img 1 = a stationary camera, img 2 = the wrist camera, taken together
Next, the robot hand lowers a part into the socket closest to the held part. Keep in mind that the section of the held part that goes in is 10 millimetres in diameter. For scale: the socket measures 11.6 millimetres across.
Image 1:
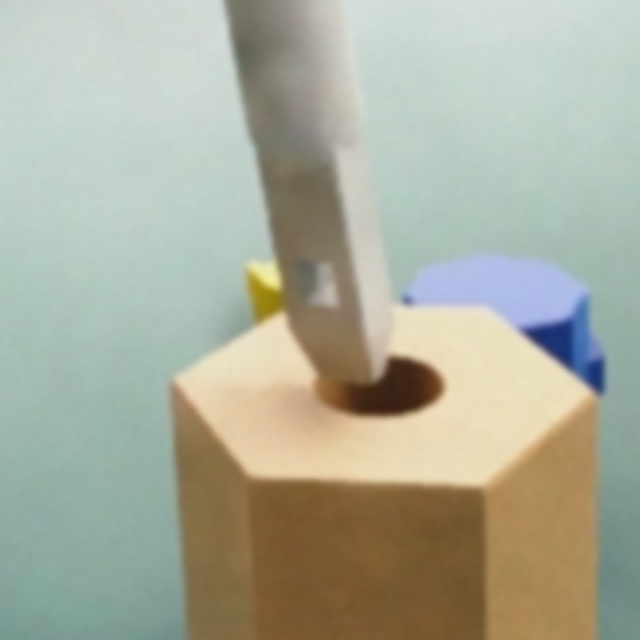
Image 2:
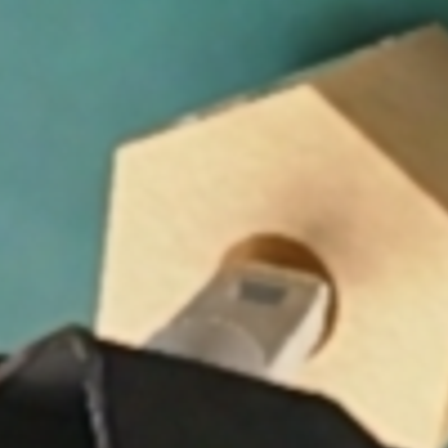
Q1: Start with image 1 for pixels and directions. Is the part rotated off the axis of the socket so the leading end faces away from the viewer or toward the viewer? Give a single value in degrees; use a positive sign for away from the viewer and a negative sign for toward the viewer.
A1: -5

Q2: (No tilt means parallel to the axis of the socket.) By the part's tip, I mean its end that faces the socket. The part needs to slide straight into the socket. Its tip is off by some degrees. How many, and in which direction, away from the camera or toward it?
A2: 5 degrees, toward the camera.

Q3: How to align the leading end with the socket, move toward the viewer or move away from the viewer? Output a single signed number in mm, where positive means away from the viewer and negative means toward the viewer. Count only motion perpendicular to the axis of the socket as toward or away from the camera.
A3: 1.2

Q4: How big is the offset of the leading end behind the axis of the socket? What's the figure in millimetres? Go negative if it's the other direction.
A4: -1.2
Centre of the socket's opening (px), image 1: (378, 384)
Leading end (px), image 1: (350, 377)
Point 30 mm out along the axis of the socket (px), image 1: (367, 62)
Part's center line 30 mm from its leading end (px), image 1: (292, 48)
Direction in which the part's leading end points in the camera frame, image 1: [0.18, 0.97, 0.19]
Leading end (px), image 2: (285, 281)
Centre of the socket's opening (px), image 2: (274, 299)
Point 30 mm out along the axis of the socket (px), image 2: (91, 433)
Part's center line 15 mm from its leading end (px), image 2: (234, 346)
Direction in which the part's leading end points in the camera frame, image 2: [0.37, -0.19, 0.91]
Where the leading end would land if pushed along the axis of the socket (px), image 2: (292, 276)
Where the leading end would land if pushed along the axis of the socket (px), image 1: (351, 392)
